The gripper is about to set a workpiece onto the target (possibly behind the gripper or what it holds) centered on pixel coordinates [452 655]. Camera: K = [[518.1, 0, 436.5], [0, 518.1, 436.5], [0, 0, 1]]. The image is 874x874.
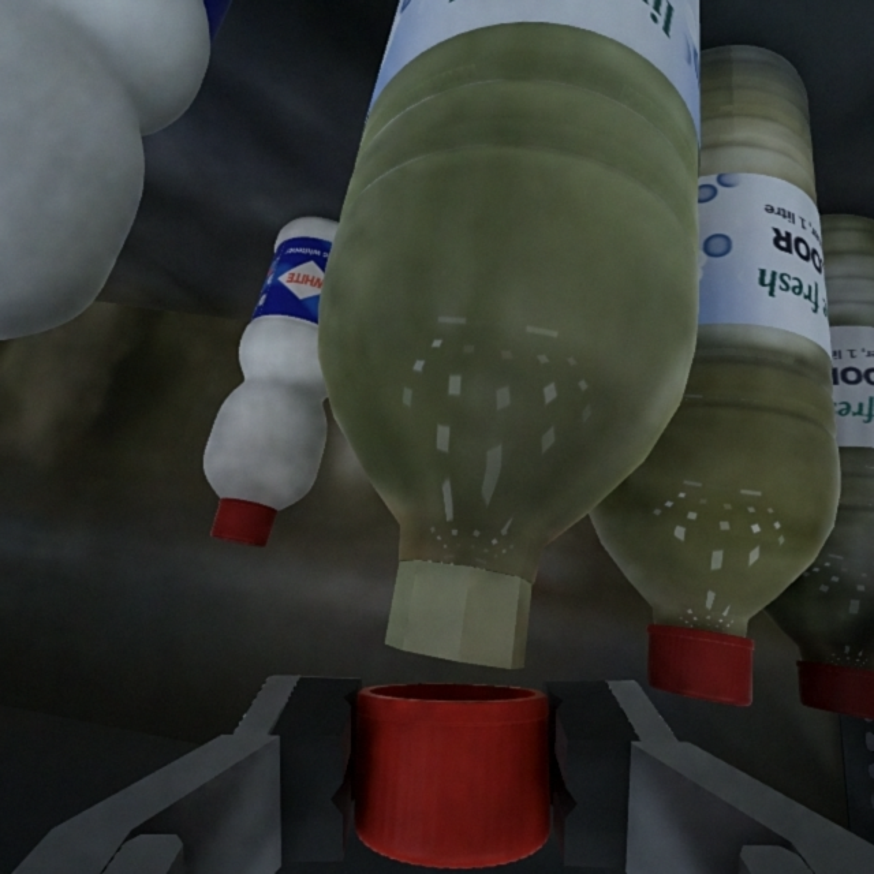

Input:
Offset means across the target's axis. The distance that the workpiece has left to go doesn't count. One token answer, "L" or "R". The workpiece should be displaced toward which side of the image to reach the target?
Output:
L

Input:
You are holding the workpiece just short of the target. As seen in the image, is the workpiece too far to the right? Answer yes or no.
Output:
Yes

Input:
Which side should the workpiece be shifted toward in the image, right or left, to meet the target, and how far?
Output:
Left, 1 mm

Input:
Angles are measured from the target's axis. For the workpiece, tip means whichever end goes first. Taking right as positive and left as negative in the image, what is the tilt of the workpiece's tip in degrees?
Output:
-9°
